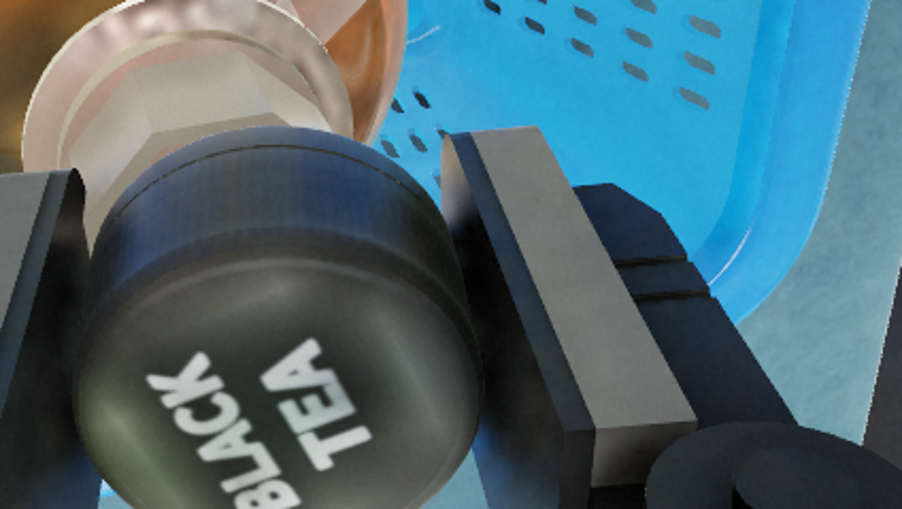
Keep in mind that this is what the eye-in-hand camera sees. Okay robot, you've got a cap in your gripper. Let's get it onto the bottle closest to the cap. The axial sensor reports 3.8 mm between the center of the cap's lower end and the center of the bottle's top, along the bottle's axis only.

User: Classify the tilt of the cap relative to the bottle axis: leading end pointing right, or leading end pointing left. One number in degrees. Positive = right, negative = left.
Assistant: 11

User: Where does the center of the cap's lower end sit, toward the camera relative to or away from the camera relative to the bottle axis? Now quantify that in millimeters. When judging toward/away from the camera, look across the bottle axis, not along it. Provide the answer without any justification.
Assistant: 3 mm away

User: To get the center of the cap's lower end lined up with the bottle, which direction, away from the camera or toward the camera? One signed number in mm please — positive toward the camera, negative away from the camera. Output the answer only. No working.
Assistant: 3

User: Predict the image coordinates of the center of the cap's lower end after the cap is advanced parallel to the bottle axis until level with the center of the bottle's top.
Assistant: [262, 265]

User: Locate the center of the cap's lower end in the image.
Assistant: [272, 290]

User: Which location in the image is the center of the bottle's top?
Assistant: [225, 247]

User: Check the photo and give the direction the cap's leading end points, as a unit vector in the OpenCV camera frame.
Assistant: [0.02, -0.56, 0.83]
